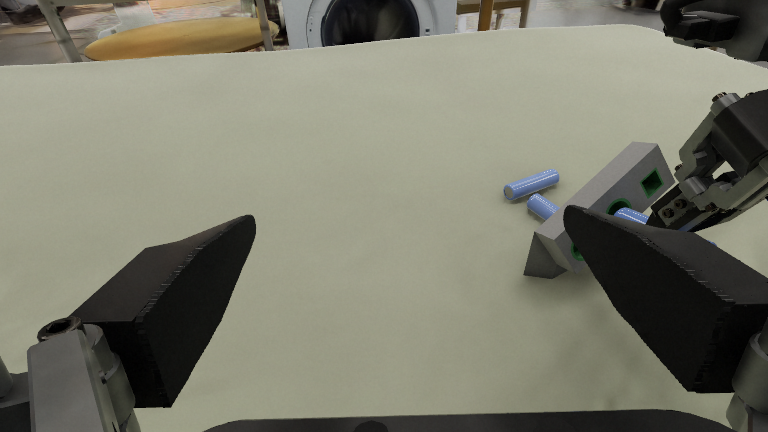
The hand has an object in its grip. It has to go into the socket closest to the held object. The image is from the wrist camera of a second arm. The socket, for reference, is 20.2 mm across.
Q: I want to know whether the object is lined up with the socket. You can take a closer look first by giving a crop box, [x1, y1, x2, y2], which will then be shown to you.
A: [550, 170, 650, 270]
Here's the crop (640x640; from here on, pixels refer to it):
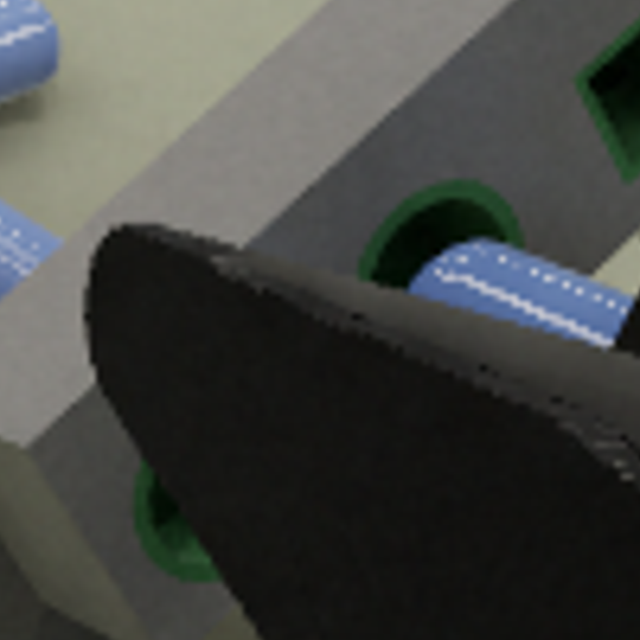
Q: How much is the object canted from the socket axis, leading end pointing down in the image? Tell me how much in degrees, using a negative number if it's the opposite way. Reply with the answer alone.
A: -5.9
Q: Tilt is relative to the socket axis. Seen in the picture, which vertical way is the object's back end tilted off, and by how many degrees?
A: Down, 5.9°
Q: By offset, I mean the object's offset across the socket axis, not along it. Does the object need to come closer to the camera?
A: No.
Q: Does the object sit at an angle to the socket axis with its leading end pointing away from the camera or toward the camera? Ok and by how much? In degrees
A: 0.5 degrees away
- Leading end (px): (455, 311)
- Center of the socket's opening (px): (438, 282)
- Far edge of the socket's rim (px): (500, 301)
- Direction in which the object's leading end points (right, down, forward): [-0.23, -0.34, 0.91]
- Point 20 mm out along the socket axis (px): (586, 326)
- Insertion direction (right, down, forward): [-0.27, -0.24, 0.93]
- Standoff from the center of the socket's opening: 6.8 mm
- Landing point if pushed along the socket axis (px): (407, 296)
